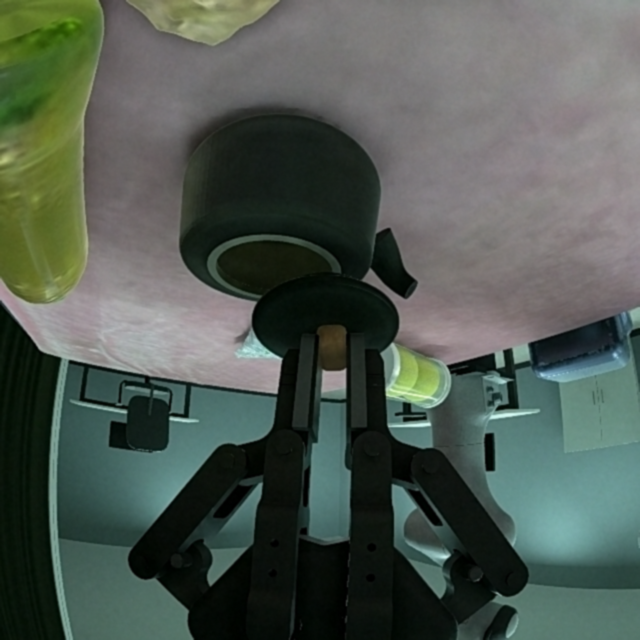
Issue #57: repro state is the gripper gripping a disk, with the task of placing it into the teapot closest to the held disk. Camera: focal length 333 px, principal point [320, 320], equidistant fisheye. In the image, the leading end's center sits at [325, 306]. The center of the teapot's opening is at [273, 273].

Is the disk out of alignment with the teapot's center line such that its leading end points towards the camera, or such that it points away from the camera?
away
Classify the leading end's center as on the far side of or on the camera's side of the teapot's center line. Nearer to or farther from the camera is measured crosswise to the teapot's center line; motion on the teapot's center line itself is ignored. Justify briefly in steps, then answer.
Leading end at [325, 306], teapot at [273, 273]
Gap along the axis ≈ 12.7 mm
Pushed straight in, it lands at [326, 280]
Its miss has a component of 4.3 px away from the camera
Scale that way ≈ 1.06 px/mm
Offset = 4.3 / 1.06 = 4.1 mm
Answer: far side
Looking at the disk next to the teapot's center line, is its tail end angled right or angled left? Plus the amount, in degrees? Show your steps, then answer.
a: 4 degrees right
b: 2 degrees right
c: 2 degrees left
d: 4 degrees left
Leading end at [325, 306]
20 mm back along its center line: [325, 345]
If it were straight, that would be at [325, 351]
The difference has a component of 1.5 px left
At about 2.49 px/mm, that's 1.5 / 2.49 = 0.6 mm
Its tail end leans asin(0.6 / 20) = 2° that way, so its leading end points right
Answer: c
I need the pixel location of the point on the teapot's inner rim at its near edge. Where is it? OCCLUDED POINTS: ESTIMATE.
[270, 240]
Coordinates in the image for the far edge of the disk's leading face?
[321, 334]
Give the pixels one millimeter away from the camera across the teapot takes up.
1.1
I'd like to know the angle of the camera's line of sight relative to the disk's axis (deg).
50
